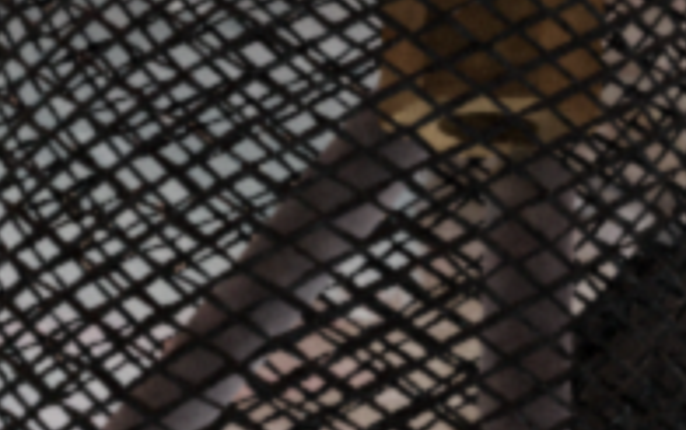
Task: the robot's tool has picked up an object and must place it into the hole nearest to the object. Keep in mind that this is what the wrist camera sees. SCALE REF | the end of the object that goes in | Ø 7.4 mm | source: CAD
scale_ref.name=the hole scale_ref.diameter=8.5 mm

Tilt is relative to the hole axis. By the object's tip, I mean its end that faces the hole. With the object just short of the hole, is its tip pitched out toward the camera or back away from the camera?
Back away from the camera
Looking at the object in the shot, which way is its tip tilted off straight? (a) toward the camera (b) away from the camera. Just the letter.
b
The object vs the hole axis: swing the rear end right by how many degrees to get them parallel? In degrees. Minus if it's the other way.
0
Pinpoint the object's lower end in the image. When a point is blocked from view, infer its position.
(532, 151)
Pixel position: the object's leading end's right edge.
(568, 152)
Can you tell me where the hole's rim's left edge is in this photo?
(437, 126)
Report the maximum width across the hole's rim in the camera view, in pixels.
103 px
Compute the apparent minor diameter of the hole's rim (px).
32 px
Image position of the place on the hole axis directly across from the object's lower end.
(488, 137)
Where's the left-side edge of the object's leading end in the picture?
(496, 150)
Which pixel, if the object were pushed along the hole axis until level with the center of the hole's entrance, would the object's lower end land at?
(532, 141)
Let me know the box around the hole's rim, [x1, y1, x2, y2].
[437, 111, 539, 143]
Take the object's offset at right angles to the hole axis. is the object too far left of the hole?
no
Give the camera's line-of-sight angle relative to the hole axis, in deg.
72 degrees
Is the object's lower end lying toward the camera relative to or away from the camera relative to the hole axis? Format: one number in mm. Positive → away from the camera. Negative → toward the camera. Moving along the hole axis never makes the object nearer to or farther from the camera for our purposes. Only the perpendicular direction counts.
3.4
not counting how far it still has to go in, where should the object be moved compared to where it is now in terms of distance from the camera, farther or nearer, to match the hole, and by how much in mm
nearer, 3.4 mm
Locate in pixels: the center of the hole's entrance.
(488, 127)
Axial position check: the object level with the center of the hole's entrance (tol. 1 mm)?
yes
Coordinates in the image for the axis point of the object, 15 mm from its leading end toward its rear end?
(527, 311)
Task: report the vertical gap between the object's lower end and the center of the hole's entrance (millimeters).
0.8 mm
